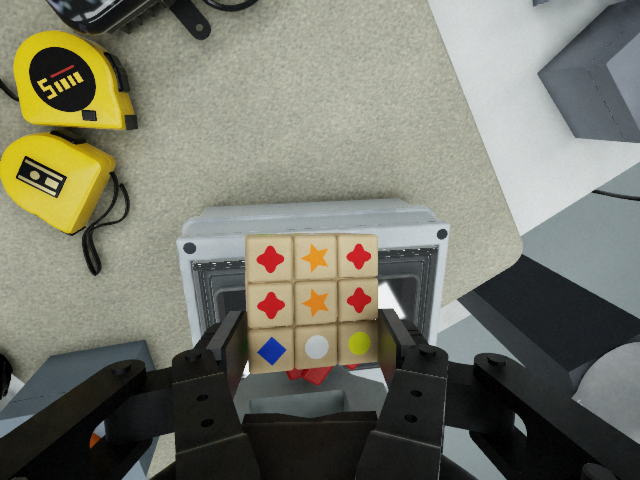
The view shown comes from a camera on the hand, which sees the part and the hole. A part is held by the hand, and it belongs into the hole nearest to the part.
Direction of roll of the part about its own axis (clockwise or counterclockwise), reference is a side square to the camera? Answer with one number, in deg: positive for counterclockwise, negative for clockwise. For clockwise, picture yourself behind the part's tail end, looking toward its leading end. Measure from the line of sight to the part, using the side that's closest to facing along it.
10.2
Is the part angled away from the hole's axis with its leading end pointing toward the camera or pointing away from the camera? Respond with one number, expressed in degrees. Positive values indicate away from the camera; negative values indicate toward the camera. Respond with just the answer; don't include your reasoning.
-17.9
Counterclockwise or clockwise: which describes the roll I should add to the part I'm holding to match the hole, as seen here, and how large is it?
Clockwise, 5.0°.
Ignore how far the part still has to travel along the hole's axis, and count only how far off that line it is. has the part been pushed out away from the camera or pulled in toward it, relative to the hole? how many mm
pushed out away from the camera, 6 mm
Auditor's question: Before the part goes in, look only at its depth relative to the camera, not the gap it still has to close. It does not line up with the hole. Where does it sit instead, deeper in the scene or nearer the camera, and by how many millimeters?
Deeper in the scene, 6 mm
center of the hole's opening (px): (302, 435)
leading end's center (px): (305, 347)
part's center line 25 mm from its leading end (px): (304, 294)
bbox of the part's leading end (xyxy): [246, 327, 379, 376]
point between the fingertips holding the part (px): (312, 333)
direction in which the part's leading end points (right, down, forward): [0.01, 1.00, 0.04]
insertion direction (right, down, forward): [0.00, 0.94, 0.34]
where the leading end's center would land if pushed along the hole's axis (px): (306, 424)
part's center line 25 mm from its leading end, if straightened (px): (304, 300)
